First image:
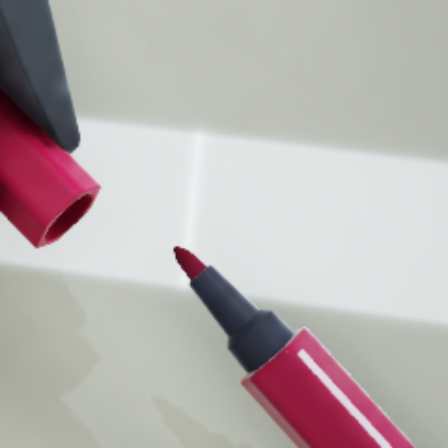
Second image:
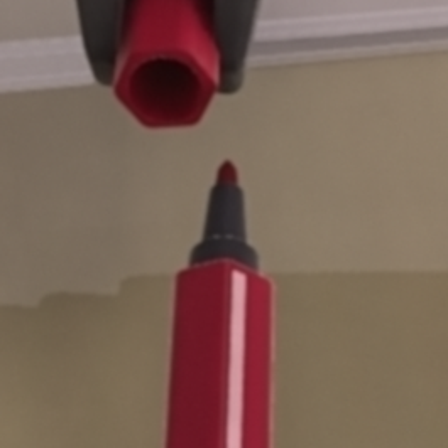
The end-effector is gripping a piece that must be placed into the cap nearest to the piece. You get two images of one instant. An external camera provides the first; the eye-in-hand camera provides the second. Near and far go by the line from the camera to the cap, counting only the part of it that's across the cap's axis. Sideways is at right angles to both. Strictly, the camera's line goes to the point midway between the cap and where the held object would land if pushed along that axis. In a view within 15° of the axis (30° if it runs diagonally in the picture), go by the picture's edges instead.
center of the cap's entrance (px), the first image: (69,217)
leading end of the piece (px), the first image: (174,246)
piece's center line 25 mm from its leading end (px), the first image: (314,401)
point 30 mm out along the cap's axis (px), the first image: (241,393)
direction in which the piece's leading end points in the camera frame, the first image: [-0.65, -0.73, 0.19]
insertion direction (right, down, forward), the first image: [-0.65, -0.66, 0.37]
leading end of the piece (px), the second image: (227,160)
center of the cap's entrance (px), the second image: (165,90)
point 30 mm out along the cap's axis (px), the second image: (151,266)
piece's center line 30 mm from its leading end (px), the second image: (219,395)
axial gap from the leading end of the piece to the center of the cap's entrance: 11.6 mm
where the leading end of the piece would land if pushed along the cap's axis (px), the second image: (229,97)
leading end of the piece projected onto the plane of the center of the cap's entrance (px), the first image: (109,182)

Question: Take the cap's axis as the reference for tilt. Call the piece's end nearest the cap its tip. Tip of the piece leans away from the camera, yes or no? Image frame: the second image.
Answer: No

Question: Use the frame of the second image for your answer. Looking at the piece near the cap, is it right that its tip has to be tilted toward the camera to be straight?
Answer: No

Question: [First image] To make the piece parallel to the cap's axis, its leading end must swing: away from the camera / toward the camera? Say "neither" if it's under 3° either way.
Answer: away

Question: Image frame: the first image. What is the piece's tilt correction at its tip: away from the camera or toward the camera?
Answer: The tip needs 10.7° away from the camera.

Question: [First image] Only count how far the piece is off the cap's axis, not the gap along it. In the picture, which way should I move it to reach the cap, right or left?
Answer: left

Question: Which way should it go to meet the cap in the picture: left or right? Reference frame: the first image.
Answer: Left
